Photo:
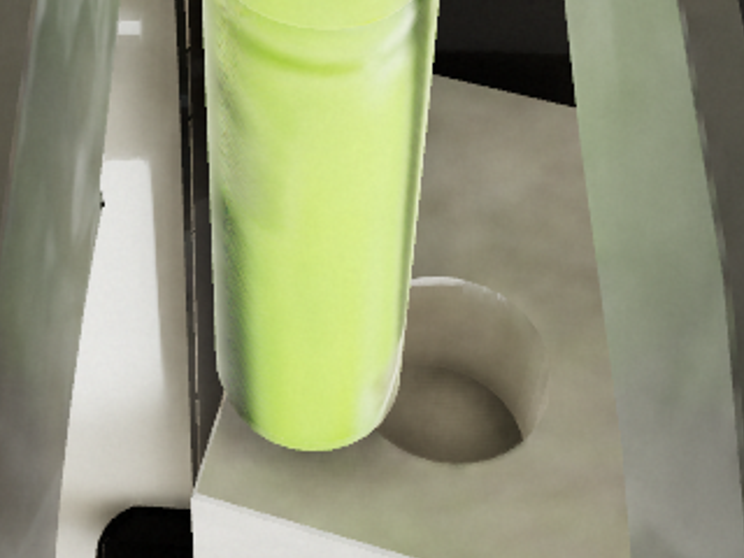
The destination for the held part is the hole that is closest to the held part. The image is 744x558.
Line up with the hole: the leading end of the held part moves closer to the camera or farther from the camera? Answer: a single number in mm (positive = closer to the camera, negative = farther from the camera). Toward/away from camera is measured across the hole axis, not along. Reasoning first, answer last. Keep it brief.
Leading end at (310, 375), hole at (446, 367)
Gap along the axis ≈ 3.2 mm
Pushed straight in, it lands at (309, 387)
Its miss has a component of 41.9 px closer to the camera
Scale that way ≈ 8.66 px/mm
Offset = 41.9 / 8.66 = 4.8 mm
Answer: -4.8
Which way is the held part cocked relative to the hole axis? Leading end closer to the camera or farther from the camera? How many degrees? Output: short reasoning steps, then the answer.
Leading end at (310, 375)
50 mm back along its center line: (320, 92)
If it were straight, that would be at (327, 128)
The difference has a component of 35.5 px farther from the camera
At about 9.96 px/mm, that's 35.5 / 9.96 = 3.6 mm
Its tail end leans asin(3.6 / 50) = 4° that way, so its leading end points closer to the camera
Answer: 4 degrees closer
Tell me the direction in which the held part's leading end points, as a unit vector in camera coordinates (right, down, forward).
[0.09, 0.63, 0.77]
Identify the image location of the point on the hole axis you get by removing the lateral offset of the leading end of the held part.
(449, 355)
